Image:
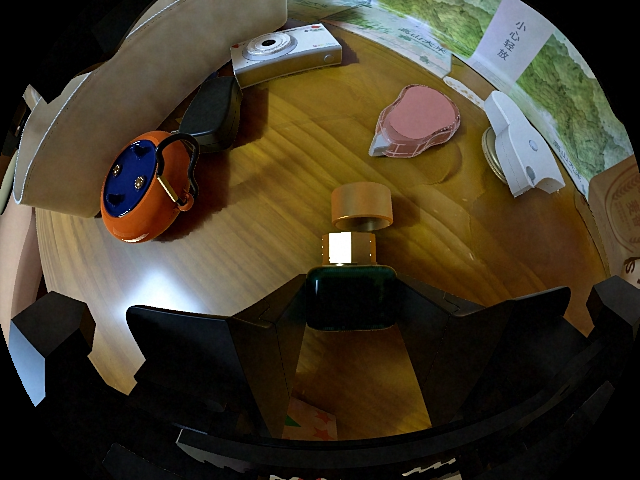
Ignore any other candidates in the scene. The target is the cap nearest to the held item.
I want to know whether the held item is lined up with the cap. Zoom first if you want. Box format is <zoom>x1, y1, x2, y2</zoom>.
<zoom>250, 170, 440, 360</zoom>
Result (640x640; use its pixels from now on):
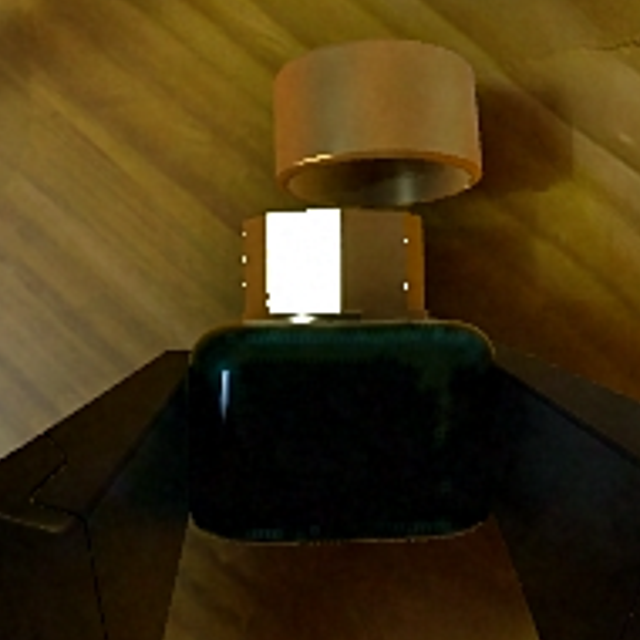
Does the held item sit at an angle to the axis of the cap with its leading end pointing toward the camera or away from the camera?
Toward
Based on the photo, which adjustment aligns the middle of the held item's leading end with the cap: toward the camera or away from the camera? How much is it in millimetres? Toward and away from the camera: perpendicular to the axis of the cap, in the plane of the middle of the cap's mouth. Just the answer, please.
Away, 2.4 mm
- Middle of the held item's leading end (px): (333, 216)
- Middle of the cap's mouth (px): (379, 184)
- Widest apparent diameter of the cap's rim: 183 px
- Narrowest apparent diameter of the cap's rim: 46 px
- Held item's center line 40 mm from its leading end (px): (334, 495)
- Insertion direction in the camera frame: [0.00, -0.98, 0.19]
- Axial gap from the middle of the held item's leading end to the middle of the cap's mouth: 5.2 mm
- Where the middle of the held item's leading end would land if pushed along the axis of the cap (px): (332, 181)
